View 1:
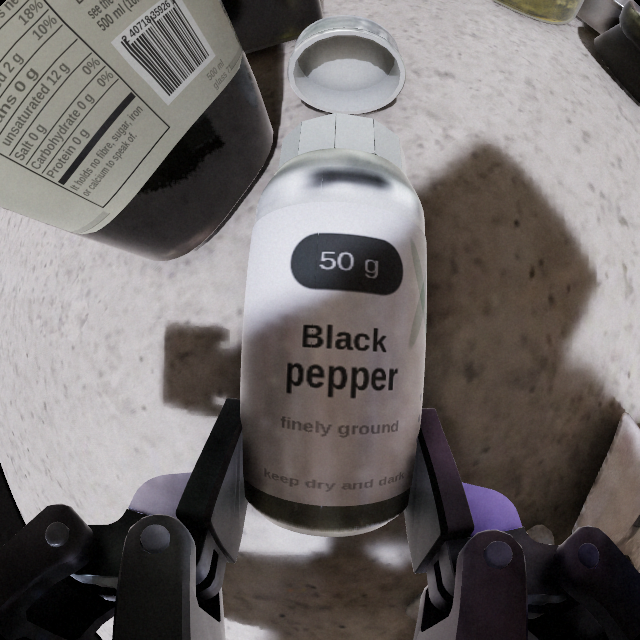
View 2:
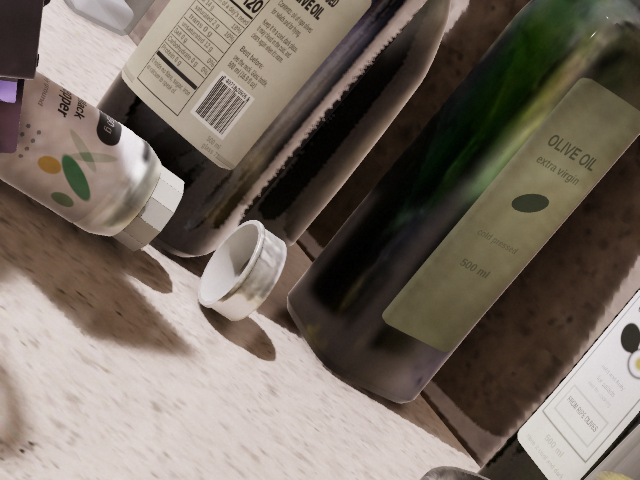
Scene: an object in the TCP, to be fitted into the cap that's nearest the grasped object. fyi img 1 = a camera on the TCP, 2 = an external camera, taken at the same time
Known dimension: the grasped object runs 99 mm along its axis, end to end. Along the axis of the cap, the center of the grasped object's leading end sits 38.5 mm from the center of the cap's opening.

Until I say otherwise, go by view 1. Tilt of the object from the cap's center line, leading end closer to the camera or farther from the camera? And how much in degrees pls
0 degrees
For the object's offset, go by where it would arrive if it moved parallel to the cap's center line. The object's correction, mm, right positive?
1.9 mm
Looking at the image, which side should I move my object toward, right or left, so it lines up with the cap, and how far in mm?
Right, 1.9 mm
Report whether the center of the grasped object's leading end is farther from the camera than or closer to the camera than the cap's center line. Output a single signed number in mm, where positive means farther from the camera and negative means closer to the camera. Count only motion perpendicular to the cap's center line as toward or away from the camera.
2.1
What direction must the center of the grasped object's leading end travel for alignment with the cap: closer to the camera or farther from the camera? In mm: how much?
closer, 2.1 mm
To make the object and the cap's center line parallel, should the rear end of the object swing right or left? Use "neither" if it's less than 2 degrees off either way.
neither
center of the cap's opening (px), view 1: [346, 76]
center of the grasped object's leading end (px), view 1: [342, 156]
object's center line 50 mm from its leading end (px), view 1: [336, 322]
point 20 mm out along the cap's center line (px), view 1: [347, 110]
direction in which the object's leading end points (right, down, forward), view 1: [0.06, -0.99, 0.14]
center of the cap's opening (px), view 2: [229, 262]
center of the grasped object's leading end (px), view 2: [155, 214]
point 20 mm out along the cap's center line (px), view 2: [193, 236]
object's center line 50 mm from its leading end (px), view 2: [61, 146]
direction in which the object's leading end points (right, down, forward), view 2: [0.75, 0.55, 0.37]
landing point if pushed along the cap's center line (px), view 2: [226, 263]
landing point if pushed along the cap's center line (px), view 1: [341, 80]
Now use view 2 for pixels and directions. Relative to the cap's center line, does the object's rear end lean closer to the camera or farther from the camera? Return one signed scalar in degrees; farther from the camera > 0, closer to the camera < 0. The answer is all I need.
1
